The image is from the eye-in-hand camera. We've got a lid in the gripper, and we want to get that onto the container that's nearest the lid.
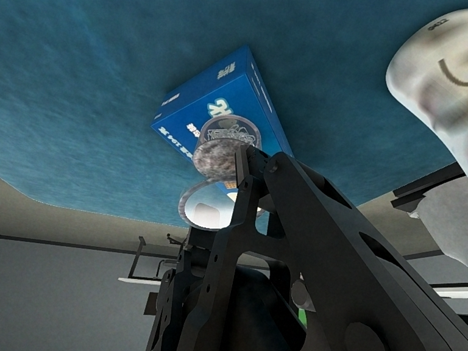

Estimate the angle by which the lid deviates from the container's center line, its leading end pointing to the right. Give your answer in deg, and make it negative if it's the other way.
-11

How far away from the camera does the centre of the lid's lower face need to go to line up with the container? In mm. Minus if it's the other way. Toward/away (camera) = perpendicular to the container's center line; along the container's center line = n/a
3.9

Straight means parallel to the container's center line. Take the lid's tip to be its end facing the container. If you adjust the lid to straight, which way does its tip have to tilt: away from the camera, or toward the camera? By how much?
Toward the camera, 11 degrees

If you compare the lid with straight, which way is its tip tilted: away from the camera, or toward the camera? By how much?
Away from the camera, 11 degrees

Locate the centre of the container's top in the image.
(227, 164)

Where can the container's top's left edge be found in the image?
(192, 160)

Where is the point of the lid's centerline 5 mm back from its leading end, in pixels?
(225, 207)

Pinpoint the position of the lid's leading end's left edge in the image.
(179, 203)

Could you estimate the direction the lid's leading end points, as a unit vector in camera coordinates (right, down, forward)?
[-0.15, -0.70, 0.70]

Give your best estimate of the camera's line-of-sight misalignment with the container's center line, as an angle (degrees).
51°

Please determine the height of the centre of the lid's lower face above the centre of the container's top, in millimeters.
35.5 mm

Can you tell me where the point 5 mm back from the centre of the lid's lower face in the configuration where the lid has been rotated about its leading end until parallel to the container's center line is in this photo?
(224, 207)

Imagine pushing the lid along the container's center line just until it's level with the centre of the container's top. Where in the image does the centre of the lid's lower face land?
(228, 161)
